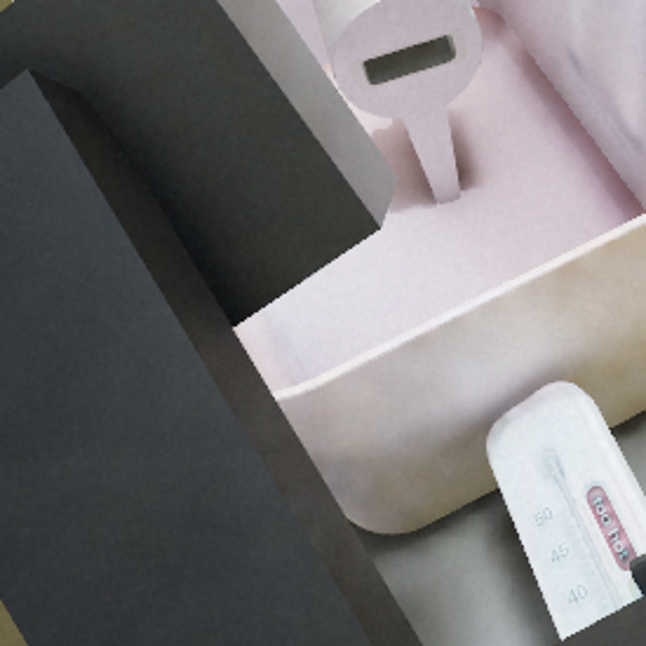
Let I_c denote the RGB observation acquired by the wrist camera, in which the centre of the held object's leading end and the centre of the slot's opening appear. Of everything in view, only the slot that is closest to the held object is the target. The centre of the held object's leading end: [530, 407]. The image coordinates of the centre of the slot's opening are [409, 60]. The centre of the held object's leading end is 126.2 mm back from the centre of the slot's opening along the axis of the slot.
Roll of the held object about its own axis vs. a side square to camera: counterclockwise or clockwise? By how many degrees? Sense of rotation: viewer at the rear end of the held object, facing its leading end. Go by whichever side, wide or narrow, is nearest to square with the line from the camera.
16° counterclockwise
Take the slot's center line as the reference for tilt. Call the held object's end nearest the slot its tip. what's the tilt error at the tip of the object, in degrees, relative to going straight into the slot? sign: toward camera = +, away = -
-13°
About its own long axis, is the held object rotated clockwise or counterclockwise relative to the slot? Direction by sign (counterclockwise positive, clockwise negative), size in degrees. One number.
22
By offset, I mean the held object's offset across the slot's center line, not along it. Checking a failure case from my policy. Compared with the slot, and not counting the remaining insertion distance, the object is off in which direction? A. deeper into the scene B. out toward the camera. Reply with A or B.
A
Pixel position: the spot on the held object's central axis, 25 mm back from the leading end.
[567, 485]
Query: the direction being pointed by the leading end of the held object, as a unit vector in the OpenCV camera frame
[-0.33, -0.73, 0.60]
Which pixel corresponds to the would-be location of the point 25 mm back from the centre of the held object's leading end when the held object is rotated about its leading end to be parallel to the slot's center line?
[561, 496]
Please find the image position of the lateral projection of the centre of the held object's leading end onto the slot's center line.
[530, 404]
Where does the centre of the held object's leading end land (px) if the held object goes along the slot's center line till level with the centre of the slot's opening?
[410, 64]
